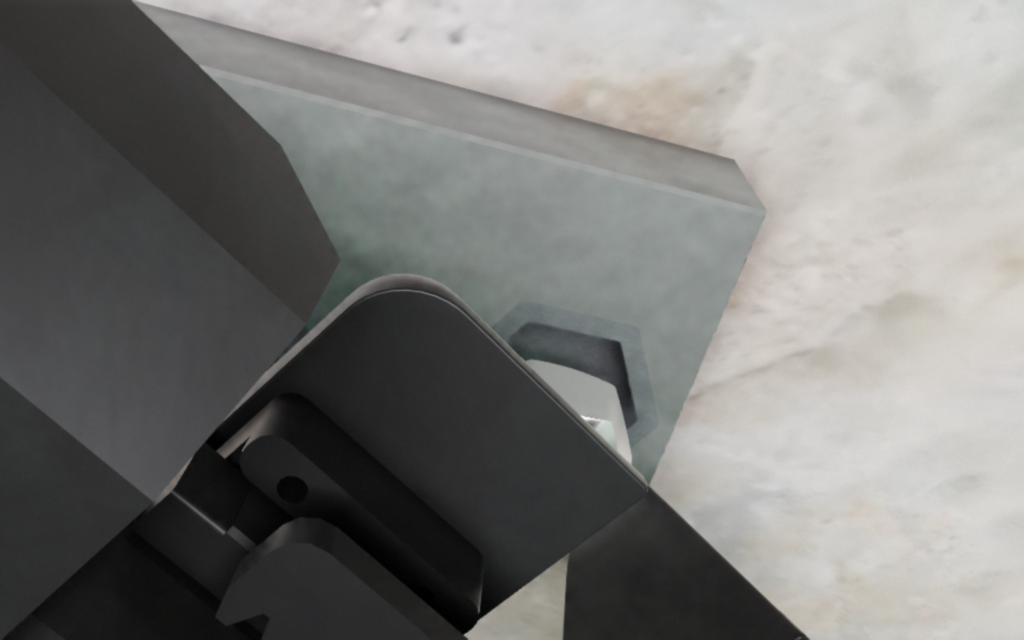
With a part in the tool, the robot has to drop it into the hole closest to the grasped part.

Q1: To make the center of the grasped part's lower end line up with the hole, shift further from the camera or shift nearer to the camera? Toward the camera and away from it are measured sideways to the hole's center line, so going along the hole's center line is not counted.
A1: Further
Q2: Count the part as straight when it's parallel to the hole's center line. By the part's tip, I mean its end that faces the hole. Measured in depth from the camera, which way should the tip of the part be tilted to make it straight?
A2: Toward the camera
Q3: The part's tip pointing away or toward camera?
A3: away
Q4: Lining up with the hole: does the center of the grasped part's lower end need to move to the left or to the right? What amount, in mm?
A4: Right, 0.4 mm
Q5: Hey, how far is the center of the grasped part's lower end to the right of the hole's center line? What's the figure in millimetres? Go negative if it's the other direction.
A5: -0.4
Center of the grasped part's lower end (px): (550, 427)
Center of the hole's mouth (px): (549, 401)
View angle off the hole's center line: 33.5 degrees
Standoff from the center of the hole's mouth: 11.3 mm
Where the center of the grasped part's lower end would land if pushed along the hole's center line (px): (545, 388)
